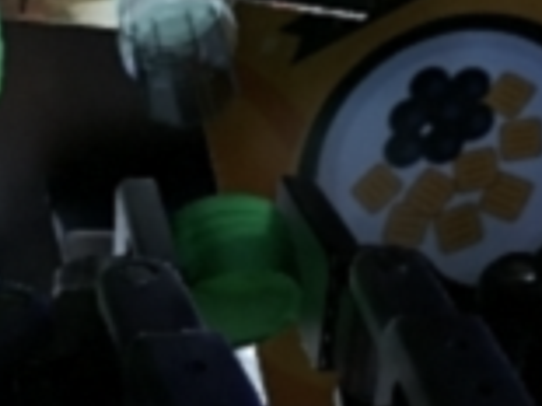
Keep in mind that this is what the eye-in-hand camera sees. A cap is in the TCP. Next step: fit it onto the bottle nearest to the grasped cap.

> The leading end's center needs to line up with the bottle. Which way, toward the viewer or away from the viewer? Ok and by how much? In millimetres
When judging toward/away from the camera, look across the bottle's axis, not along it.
Toward, 7 mm
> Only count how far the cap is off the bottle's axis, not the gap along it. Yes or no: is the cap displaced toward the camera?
No
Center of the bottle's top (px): [190, 93]
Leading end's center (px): [221, 237]
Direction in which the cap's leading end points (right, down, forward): [-0.08, -0.67, 0.74]
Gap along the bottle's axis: 31 mm
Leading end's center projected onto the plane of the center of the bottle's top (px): [194, 116]
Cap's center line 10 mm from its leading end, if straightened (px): [231, 282]
